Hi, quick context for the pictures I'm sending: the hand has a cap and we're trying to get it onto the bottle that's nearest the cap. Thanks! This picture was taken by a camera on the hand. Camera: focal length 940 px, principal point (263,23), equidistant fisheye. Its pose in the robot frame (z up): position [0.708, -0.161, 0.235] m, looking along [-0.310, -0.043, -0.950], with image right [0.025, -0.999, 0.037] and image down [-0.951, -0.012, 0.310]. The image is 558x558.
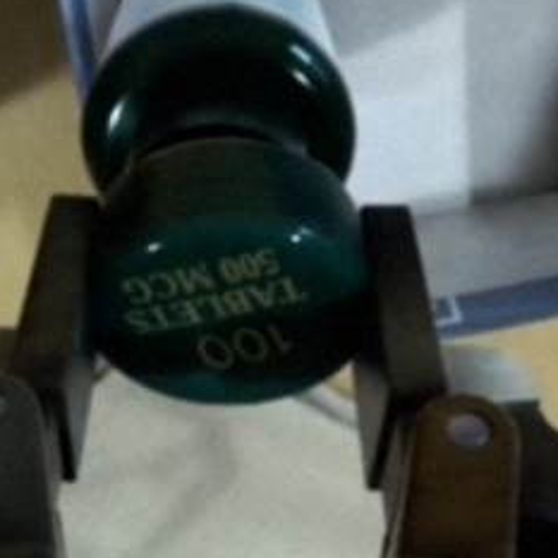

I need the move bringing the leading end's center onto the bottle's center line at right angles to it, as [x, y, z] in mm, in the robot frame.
[-0.4, 1.7, 0.0]
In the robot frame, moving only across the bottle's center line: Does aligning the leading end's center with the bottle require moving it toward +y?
Yes
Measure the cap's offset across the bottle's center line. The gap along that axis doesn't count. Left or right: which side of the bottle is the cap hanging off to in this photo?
right
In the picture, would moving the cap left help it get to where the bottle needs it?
Yes
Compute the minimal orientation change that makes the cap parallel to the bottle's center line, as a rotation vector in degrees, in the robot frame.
[0, 14, 0]
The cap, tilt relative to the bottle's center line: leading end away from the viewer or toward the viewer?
Toward
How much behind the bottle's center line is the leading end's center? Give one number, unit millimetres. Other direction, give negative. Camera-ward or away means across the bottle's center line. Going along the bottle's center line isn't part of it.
-0.4
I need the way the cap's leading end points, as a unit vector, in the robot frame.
[0.24, 0.00, -0.97]
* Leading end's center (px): (228,238)
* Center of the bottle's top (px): (217,213)
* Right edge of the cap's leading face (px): (360,237)
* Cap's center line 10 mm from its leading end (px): (228,287)
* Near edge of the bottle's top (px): (217,122)
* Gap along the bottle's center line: 8.2 mm
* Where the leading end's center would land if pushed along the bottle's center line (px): (228,211)
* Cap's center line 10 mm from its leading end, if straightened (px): (228,274)
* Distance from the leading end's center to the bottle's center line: 1.7 mm
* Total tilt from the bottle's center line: 13.9°
